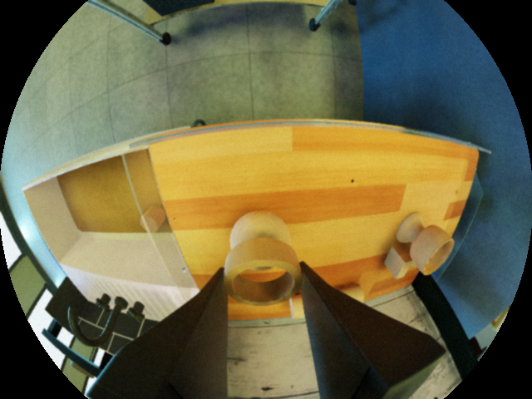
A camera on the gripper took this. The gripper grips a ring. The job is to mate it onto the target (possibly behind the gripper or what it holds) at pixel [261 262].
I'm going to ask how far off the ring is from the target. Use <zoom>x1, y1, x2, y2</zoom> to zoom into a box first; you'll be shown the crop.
<zoom>210, 210, 310, 310</zoom>
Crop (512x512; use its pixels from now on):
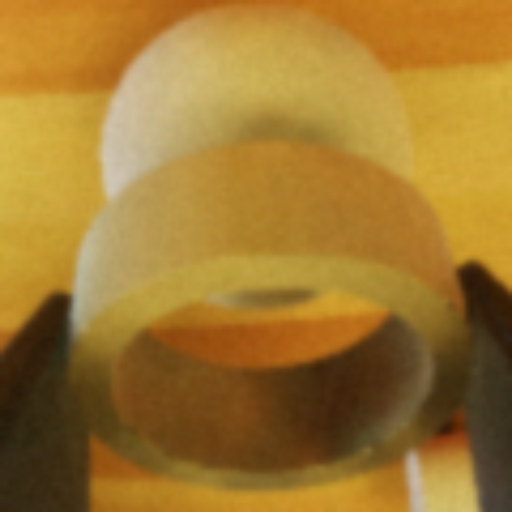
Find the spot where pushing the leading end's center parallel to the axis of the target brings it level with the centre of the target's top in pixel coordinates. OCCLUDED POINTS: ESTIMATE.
[263, 254]
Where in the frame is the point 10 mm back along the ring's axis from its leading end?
[270, 351]
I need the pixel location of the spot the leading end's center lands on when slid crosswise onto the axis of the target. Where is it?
[264, 294]
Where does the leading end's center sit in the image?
[265, 281]
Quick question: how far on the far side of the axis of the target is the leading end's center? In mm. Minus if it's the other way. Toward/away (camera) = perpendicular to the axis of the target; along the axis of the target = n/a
-2.1
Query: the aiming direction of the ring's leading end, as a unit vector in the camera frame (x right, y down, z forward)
[-0.07, -0.46, 0.89]
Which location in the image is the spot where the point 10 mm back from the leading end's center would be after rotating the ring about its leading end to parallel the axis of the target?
[268, 351]
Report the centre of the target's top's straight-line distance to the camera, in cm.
11.1 cm
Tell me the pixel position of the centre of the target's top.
[263, 266]
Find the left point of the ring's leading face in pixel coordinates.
[81, 288]
